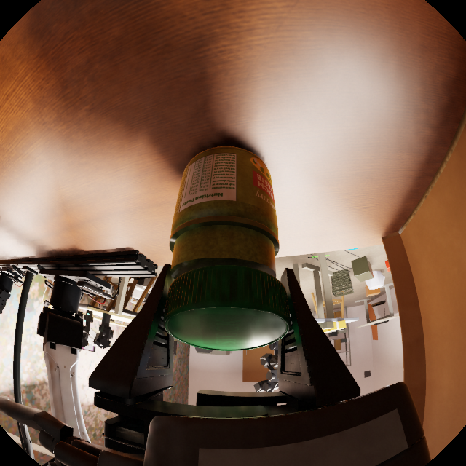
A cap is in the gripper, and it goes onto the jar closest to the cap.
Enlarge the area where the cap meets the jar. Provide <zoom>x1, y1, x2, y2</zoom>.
<zoom>110, 190, 300, 380</zoom>
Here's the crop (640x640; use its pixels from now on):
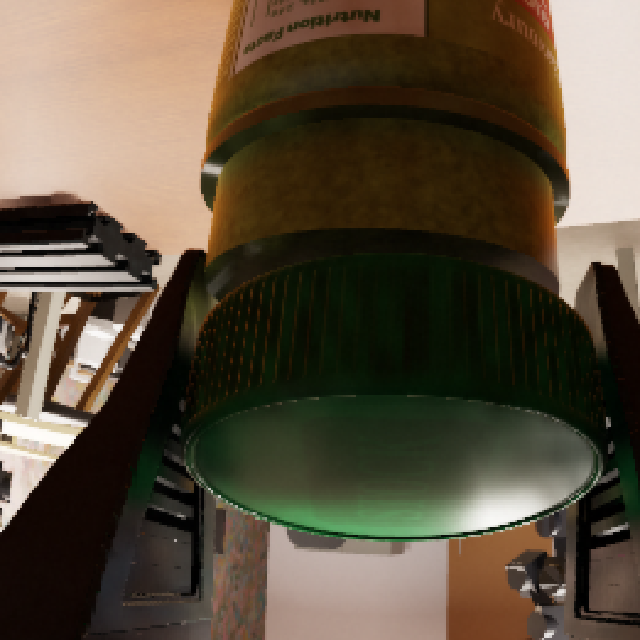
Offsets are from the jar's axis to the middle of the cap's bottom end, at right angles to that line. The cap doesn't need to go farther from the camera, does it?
No, it doesn't.
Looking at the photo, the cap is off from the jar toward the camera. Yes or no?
No
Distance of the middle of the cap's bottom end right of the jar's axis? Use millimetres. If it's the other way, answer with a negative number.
3
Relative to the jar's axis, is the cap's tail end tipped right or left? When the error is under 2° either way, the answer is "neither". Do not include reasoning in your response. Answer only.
neither
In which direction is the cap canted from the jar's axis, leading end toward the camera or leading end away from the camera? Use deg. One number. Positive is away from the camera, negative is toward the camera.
18
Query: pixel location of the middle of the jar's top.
[382, 300]
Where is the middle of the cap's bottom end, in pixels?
[395, 376]
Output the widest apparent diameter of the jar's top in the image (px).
360 px
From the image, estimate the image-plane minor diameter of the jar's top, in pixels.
114 px
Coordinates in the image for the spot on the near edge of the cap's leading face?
[401, 250]
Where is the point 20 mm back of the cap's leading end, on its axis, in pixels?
[393, 486]
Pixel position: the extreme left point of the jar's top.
[206, 291]
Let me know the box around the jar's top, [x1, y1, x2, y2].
[202, 229, 562, 344]
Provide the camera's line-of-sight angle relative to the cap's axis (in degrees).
61°
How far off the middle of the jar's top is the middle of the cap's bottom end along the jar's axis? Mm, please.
12 mm
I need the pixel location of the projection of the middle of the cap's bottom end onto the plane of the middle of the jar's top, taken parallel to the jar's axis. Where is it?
[397, 309]
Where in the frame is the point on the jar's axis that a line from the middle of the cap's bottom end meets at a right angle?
[379, 370]
